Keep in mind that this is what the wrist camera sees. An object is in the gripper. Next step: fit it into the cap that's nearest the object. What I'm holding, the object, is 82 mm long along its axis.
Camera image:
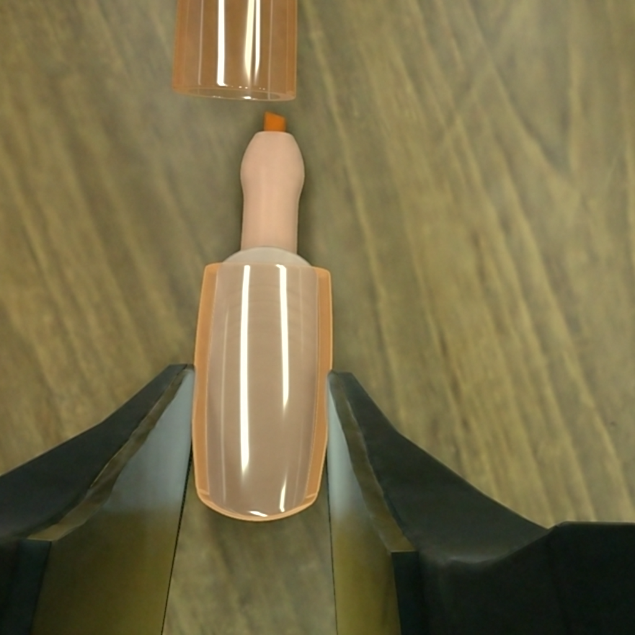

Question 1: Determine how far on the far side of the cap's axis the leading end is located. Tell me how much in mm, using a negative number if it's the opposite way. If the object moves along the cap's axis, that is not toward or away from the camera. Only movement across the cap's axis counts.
1
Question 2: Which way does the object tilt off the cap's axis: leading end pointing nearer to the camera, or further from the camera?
Further
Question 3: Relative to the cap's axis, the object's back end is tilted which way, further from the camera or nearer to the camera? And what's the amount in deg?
Nearer, 16°
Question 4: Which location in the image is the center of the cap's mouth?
(234, 94)
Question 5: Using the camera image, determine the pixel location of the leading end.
(275, 112)
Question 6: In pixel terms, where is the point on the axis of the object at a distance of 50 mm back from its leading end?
(264, 352)
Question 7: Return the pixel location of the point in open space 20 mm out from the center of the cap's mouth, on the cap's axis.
(230, 193)
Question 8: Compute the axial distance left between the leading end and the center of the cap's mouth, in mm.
3 mm
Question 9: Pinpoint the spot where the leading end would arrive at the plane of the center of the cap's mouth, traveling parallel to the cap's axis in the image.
(275, 97)
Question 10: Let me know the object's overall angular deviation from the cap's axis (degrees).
16°
